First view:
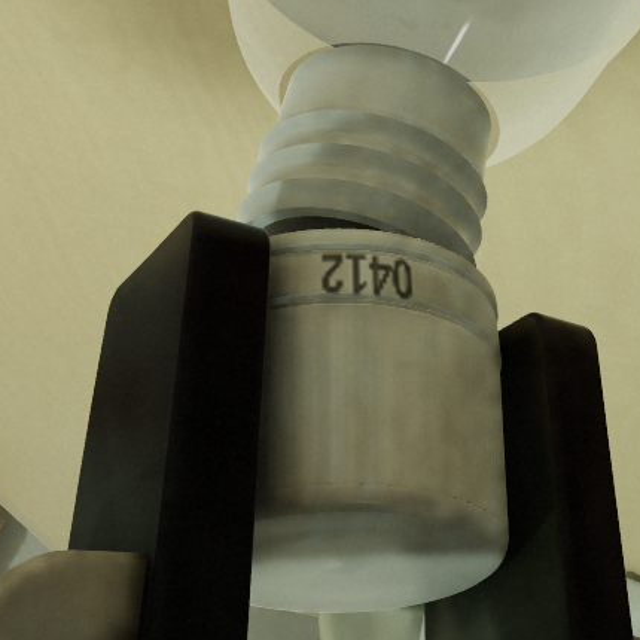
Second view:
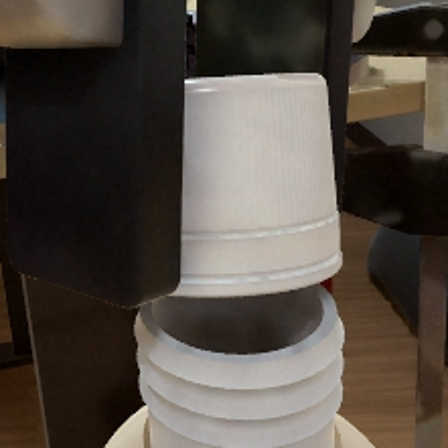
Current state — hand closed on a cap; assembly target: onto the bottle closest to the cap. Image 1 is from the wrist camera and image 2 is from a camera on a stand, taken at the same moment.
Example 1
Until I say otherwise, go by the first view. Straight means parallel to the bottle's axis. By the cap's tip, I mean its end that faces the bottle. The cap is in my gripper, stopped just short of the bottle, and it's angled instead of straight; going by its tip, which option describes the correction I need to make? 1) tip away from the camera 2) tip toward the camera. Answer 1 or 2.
2
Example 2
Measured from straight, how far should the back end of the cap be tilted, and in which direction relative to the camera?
3°, away from the camera
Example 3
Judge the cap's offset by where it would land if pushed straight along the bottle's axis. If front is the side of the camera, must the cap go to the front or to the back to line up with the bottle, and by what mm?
To the back, 3.3 mm.
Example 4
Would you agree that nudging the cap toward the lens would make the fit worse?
Yes
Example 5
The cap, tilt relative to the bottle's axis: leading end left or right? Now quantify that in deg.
Left, 14°
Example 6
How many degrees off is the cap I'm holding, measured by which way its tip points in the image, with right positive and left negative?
-14°
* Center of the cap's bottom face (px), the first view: (336, 311)
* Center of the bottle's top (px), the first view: (348, 273)
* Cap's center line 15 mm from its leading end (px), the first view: (338, 465)
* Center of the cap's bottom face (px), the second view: (207, 261)
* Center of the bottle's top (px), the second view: (235, 305)
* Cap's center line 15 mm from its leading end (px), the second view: (203, 146)
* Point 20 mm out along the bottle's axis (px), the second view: (230, 161)
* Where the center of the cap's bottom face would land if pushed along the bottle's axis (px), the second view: (209, 303)
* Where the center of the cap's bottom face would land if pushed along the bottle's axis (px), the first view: (349, 258)
